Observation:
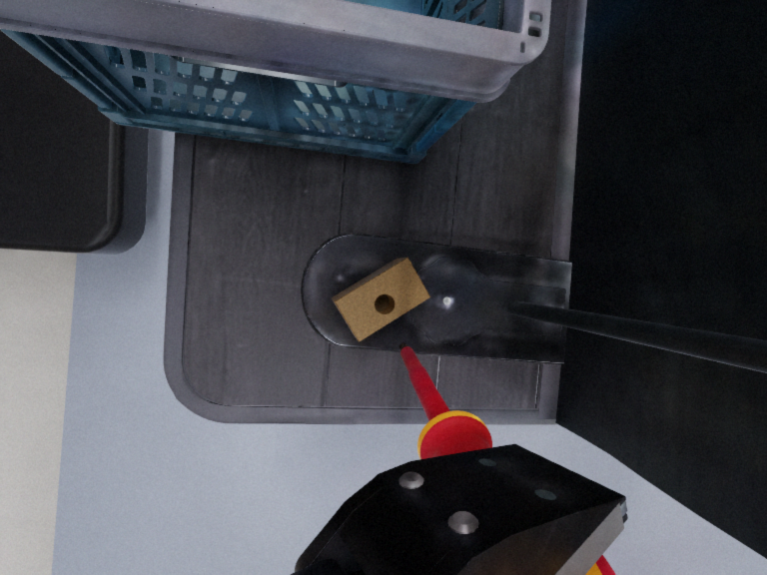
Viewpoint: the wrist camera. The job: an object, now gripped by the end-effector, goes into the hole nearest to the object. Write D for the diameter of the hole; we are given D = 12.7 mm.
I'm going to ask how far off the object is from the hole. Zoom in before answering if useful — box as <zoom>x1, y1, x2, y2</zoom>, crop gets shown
<zoom>310, 280, 450, 420</zoom>
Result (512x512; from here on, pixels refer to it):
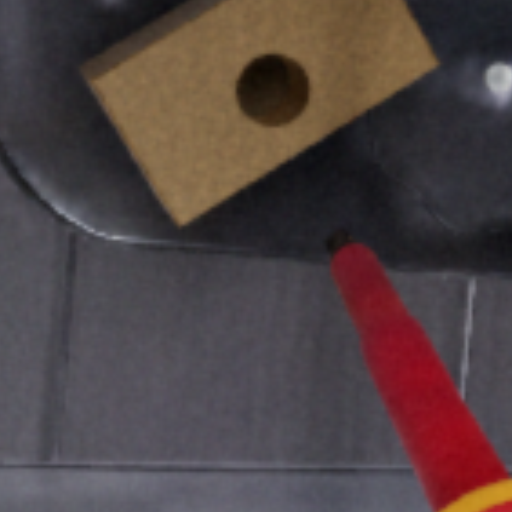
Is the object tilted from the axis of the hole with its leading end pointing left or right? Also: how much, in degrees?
4° right
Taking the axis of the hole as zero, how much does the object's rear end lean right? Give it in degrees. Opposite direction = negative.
-4
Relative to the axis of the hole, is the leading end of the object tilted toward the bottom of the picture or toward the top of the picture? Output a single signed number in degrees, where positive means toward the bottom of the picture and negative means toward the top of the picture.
-8
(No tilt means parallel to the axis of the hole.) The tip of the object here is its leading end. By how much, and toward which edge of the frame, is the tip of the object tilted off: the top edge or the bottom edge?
8° toward the top edge
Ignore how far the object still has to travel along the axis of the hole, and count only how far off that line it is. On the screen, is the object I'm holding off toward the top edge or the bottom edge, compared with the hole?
bottom
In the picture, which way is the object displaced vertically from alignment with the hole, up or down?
Down
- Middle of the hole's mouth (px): (273, 90)
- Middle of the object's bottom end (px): (336, 234)
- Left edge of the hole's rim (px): (236, 90)
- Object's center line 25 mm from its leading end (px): (363, 287)
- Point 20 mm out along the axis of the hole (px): (297, 101)
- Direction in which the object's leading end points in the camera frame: [-0.12, -0.19, 0.97]
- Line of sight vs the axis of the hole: 12°
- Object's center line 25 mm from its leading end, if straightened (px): (375, 264)
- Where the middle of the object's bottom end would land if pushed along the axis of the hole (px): (328, 227)
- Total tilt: 9°
